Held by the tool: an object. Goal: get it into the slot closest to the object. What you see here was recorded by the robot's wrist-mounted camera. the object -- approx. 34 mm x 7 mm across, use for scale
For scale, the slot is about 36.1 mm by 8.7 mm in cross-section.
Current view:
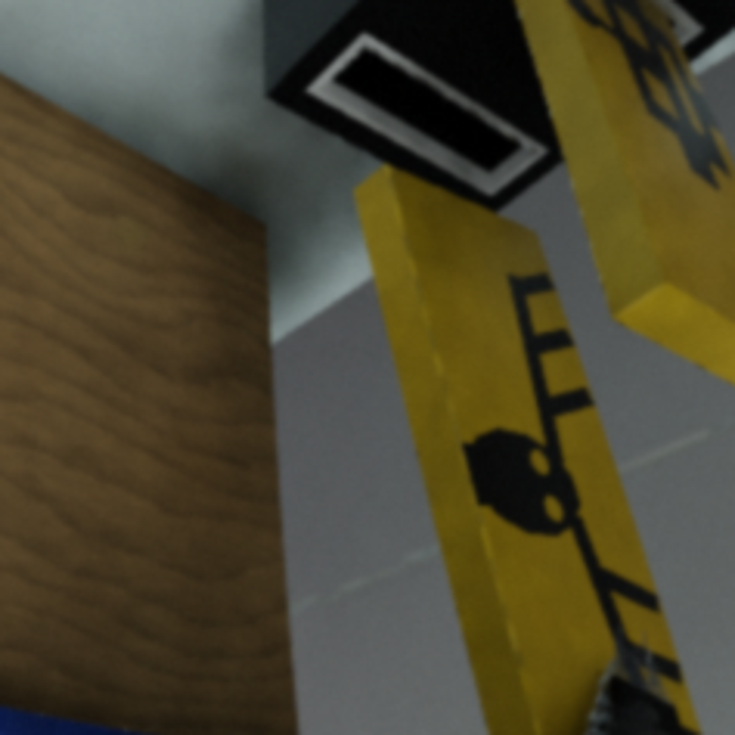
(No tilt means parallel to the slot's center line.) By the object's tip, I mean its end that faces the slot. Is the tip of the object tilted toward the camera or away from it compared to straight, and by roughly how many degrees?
Toward the camera, 7°
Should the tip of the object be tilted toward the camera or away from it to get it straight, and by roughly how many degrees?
Away from the camera, 7°
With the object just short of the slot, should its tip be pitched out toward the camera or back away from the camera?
Back away from the camera
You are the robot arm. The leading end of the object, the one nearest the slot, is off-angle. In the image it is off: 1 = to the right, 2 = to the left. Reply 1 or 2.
2
